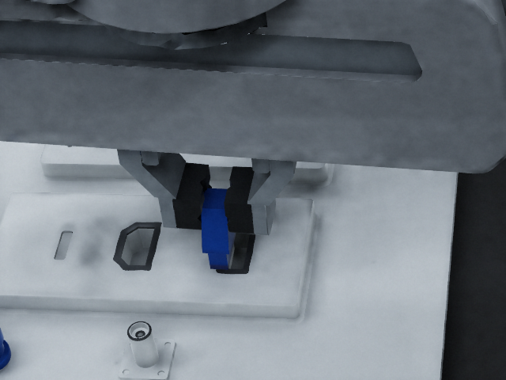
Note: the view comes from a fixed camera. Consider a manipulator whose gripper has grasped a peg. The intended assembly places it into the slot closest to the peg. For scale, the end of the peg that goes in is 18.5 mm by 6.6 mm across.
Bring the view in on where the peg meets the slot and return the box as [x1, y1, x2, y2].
[130, 170, 270, 310]
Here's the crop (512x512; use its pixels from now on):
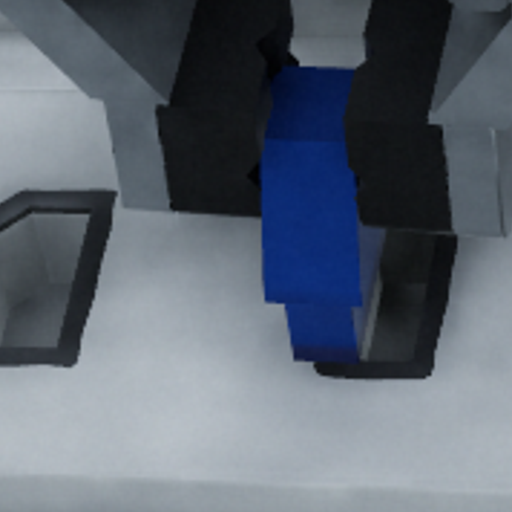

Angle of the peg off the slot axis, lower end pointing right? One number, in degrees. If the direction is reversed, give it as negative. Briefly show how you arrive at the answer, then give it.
Lower end at (340, 291)
20 mm back along its center line: (320, 150)
If it were straight, that would be at (312, 153)
The difference has a component of 8.6 px right
At about 10.46 px/mm, that's 8.6 / 10.46 = 0.8 mm
Its back end leans asin(0.8 / 20) = 2° that way, so its lower end points left
Answer: -2

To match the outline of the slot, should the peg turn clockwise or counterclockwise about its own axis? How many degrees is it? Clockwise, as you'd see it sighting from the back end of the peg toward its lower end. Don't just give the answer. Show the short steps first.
Across its lower end, its midline runs from (307, 290) to (373, 293)
Matched to the slot, that would run from (308, 289) to (373, 293)
So it's rolled about 0°
Answer: 0°

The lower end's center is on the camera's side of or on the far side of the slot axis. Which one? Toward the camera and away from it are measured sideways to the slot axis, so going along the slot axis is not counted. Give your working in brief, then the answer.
Lower end at (340, 291), slot at (390, 285)
Gap along the axis ≈ 1.4 mm
Pushed straight in, it lands at (342, 300)
Its miss has a component of 5.3 px towards the camera
Scale that way ≈ 7.58 px/mm
Offset = 5.3 / 7.58 = 0.7 mm
Answer: Camera's side

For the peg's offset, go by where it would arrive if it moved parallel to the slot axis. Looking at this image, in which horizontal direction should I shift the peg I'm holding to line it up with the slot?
To the right.

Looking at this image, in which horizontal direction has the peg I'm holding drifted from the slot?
To the left.
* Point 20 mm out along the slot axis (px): (363, 147)
